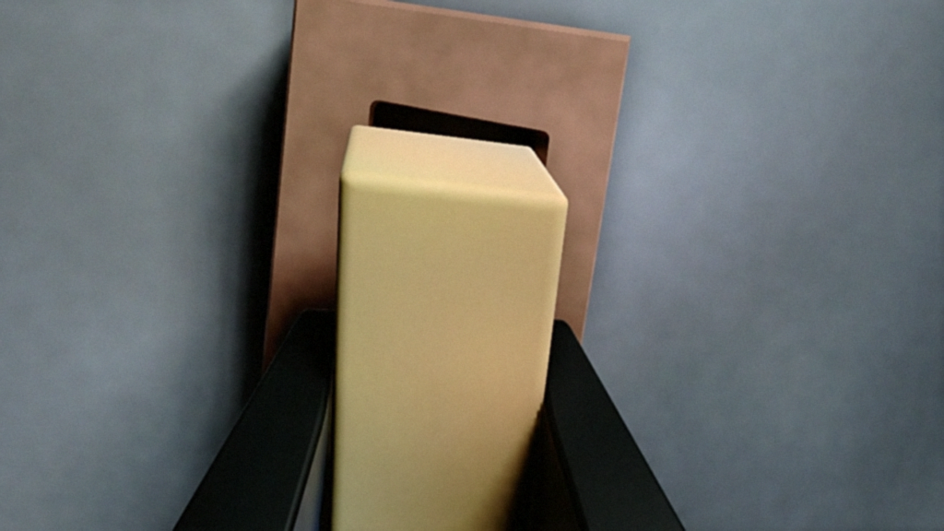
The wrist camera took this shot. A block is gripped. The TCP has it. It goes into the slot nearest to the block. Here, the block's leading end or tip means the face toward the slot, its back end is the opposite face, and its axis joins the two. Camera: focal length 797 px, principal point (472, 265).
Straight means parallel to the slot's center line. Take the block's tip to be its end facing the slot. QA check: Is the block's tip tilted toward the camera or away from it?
The tip is tilted 12° toward the camera.
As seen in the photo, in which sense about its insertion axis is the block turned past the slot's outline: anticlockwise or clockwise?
anticlockwise
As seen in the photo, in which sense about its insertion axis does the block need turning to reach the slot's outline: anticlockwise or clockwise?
clockwise
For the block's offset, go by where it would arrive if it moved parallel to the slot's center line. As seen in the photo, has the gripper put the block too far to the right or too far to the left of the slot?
It has put it too far to the left.
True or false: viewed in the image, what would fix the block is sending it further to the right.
True
